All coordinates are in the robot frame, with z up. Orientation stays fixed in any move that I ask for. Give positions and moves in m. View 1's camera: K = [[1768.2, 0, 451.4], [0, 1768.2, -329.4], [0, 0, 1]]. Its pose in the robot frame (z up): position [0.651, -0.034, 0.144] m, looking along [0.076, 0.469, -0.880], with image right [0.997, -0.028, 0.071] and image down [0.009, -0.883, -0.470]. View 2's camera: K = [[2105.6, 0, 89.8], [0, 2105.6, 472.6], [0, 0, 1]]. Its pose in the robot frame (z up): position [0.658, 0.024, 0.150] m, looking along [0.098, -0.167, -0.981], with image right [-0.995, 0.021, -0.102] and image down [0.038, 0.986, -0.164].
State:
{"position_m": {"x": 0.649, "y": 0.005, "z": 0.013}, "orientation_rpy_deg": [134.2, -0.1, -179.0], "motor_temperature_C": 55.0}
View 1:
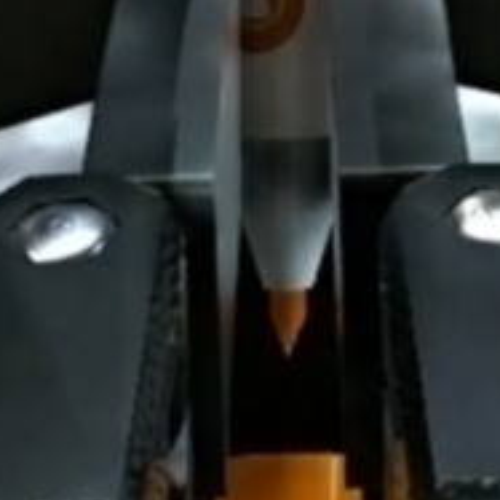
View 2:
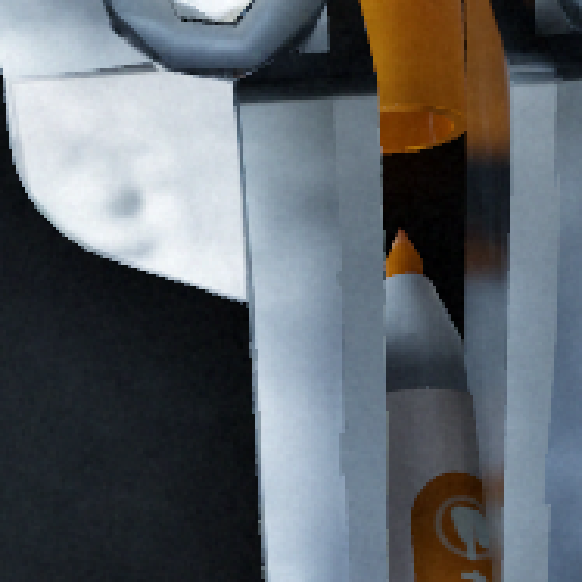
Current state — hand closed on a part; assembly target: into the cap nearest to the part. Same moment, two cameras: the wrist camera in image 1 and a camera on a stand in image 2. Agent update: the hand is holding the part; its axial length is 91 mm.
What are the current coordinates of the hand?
{"x": 0.649, "y": 0.005, "z": 0.013}
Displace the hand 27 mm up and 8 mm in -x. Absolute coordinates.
{"x": 0.641, "y": 0.005, "z": 0.040}
